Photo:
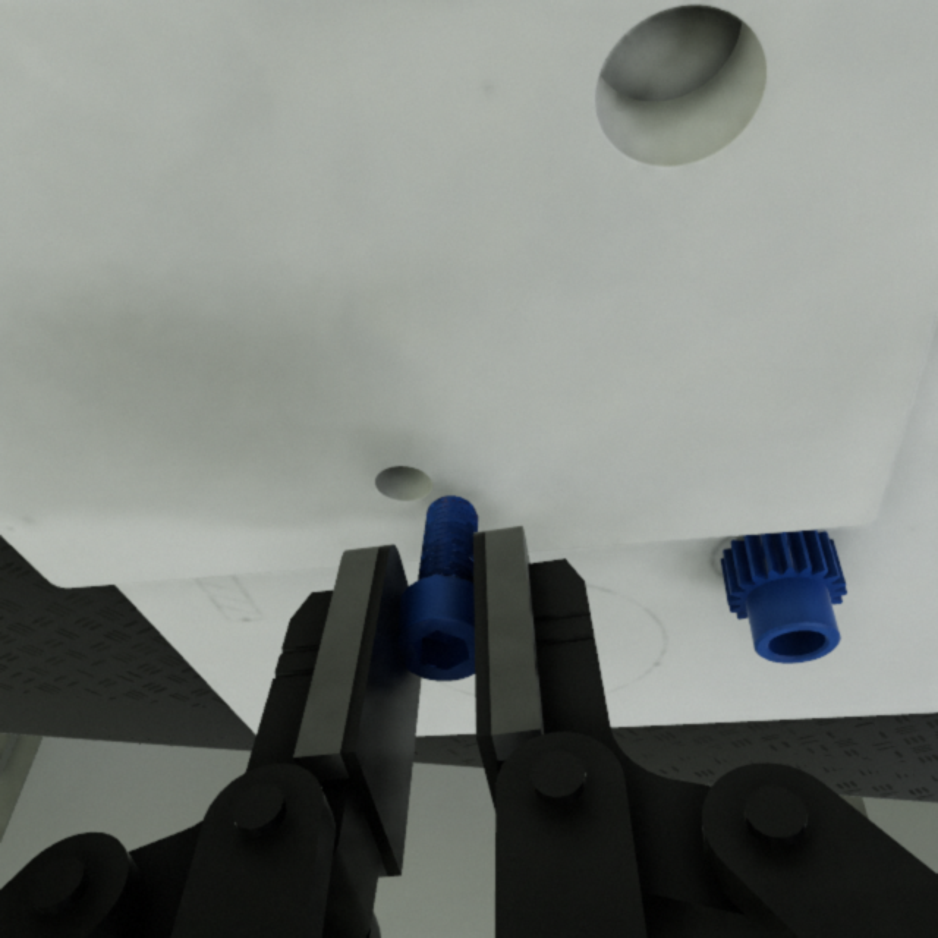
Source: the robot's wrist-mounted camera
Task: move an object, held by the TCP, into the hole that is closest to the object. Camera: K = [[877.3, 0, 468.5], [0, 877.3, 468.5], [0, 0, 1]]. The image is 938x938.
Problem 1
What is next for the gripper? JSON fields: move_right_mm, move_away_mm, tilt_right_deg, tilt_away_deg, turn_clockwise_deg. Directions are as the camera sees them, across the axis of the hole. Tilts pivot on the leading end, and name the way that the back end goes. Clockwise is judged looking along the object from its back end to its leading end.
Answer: {"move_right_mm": -8.1, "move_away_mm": -0.8, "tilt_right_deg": 1, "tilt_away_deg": 13, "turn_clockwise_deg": 0}
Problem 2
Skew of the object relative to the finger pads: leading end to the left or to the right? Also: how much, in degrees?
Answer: Right, 1.8°
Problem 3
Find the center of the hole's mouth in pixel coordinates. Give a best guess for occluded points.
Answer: (403, 484)
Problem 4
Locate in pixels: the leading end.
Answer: (452, 515)
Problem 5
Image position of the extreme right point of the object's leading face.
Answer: (478, 517)
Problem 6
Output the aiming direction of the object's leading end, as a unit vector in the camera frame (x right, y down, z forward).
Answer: [0.03, -0.61, 0.79]
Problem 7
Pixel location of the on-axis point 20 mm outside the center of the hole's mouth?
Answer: (393, 592)
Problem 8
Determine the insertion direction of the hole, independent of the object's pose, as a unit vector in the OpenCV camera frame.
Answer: [0.03, -0.78, 0.63]
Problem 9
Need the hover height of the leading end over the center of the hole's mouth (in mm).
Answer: 4.9 mm
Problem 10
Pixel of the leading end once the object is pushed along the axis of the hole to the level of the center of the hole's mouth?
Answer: (453, 491)
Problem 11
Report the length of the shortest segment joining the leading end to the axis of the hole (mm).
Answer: 8.2 mm
